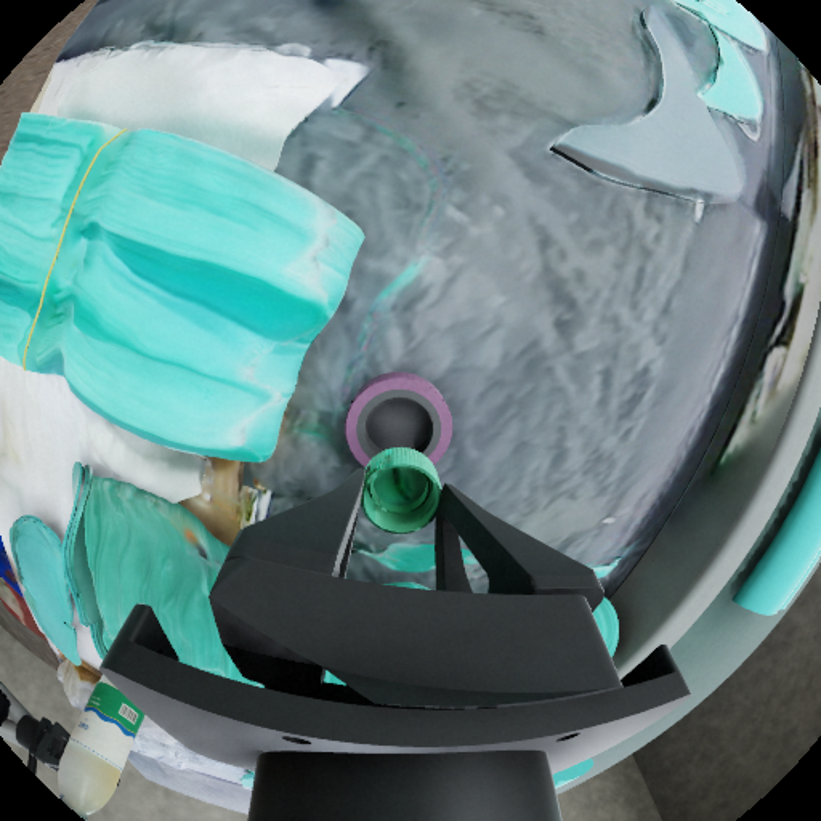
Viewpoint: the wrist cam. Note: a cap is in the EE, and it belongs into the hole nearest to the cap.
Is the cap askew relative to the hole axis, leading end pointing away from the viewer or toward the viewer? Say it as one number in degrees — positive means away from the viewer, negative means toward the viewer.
3.1

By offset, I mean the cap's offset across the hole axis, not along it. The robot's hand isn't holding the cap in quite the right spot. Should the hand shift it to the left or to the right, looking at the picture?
It should shift it to the right.

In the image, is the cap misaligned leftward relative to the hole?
Yes

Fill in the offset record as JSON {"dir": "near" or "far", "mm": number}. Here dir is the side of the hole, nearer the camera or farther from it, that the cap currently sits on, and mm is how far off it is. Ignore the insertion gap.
{"dir": "far", "mm": 10}

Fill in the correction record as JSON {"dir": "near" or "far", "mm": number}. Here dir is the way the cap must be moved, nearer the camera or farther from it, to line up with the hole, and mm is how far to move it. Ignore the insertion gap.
{"dir": "near", "mm": 10}
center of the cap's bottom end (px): (399, 481)
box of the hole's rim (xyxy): [364, 397, 433, 461]
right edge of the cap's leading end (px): (437, 477)
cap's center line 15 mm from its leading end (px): (401, 498)
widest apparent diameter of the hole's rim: 69 px
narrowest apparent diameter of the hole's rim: 64 px
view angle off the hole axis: 20.9°
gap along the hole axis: 33 mm
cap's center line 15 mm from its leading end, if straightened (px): (401, 500)
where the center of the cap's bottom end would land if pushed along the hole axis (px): (397, 449)
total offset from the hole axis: 10 mm
